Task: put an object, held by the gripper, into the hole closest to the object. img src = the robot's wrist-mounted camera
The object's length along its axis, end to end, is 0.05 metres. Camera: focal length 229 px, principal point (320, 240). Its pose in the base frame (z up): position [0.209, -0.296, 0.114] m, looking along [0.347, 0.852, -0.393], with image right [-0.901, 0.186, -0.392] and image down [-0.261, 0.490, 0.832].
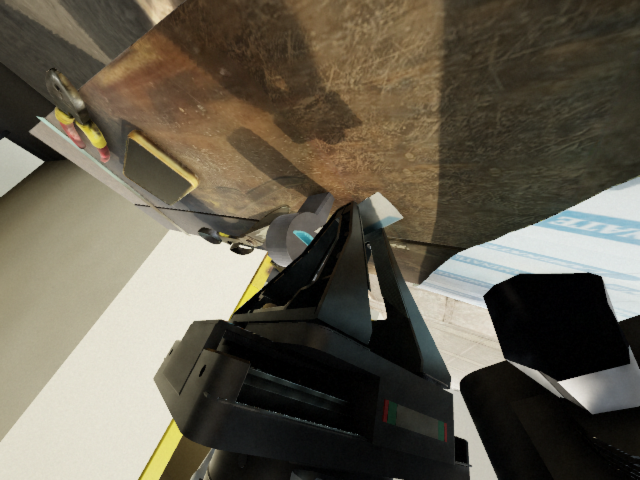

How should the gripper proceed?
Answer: Swing the object's rear end 21.4° down in the image, pivoting on its leading end. Move the object 9.1 mm away from the camera. Then slide it straight in.

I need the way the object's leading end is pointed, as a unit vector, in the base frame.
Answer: [0.72, 0.62, 0.30]

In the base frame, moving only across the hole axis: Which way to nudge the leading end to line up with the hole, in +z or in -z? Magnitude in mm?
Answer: -z, 4.6 mm

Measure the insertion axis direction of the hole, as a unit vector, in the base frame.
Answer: [0.88, 0.48, 0.00]

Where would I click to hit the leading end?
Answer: (326, 239)

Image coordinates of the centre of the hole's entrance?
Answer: (309, 240)

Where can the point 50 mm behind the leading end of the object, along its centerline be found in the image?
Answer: (391, 204)

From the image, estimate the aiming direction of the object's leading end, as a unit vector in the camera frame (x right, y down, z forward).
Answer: [-0.65, 0.37, 0.66]

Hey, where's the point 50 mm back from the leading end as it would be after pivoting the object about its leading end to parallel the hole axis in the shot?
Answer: (397, 239)

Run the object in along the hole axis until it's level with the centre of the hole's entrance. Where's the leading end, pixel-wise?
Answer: (300, 239)

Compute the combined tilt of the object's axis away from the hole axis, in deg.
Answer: 21.4°
